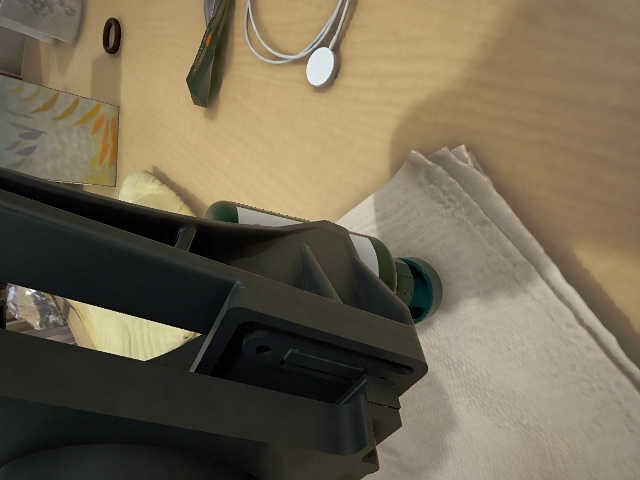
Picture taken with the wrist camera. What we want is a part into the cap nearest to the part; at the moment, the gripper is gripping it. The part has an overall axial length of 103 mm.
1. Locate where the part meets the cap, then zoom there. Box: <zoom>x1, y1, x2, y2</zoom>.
<zoom>340, 200, 490, 350</zoom>
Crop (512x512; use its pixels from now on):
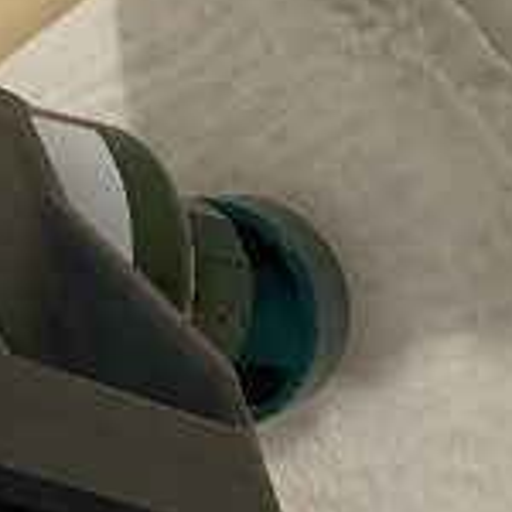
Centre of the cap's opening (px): (203, 313)
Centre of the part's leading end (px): (177, 301)
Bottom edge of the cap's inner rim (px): (232, 419)
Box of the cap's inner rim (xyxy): [111, 209, 304, 419]
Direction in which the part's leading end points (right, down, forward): [0.86, 0.18, 0.47]
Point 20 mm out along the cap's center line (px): (143, 329)
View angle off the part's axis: 49°
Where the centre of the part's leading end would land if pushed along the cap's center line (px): (202, 295)
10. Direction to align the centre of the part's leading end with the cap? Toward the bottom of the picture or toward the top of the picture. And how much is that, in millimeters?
2.9 mm down
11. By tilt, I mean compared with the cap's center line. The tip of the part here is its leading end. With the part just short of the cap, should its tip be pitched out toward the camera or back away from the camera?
Back away from the camera
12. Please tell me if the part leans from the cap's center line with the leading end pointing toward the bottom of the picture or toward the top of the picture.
Down
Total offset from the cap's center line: 3.0 mm
